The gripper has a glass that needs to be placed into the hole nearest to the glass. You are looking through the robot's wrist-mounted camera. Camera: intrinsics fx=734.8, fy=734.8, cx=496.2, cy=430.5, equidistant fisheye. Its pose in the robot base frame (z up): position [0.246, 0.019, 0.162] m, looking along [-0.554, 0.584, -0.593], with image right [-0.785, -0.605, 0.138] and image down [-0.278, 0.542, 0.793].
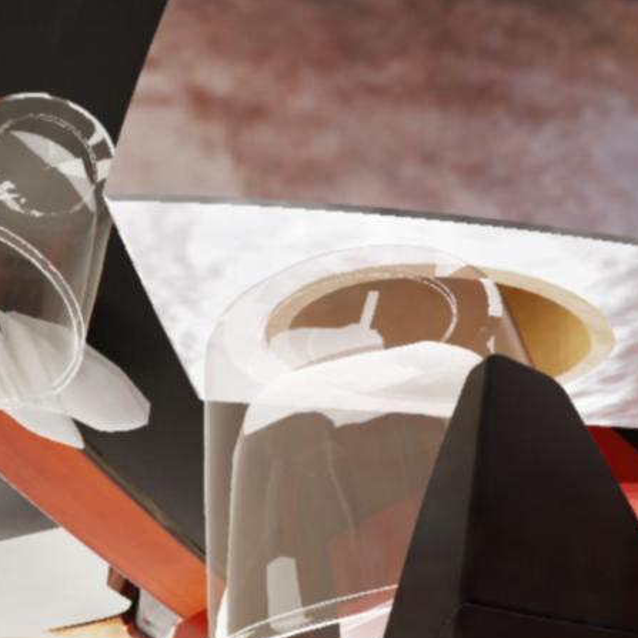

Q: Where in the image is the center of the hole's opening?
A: [438, 348]
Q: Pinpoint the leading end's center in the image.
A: [361, 326]
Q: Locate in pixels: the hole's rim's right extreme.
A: [587, 356]
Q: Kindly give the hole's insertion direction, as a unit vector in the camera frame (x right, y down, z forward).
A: [0.00, -0.96, 0.28]
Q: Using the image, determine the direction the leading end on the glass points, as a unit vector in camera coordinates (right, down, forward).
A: [-0.22, -0.90, 0.37]
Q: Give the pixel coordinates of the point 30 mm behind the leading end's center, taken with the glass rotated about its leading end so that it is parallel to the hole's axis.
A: [350, 523]
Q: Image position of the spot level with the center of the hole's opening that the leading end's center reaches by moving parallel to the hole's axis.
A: [364, 291]
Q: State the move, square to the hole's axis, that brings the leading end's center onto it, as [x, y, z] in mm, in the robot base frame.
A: [-21.9, 10.5, -6.7]
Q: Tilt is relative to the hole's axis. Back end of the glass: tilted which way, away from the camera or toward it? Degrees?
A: Toward the camera, 8°
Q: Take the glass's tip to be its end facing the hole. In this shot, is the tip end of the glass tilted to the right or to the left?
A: It's tilted to the left.
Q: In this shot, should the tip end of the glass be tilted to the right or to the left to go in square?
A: It should be tilted to the right.
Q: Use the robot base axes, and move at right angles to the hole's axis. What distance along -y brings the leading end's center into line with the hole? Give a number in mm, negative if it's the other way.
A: -10.5
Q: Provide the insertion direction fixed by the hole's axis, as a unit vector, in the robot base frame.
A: [0.11, -0.36, -0.93]
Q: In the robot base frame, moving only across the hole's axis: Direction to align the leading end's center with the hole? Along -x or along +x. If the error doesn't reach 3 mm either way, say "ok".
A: -x
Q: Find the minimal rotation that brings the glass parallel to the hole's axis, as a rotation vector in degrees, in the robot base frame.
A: [-12, 5, -4]
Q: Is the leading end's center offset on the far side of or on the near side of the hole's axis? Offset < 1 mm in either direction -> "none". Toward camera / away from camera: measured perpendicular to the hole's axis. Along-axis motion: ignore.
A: near side
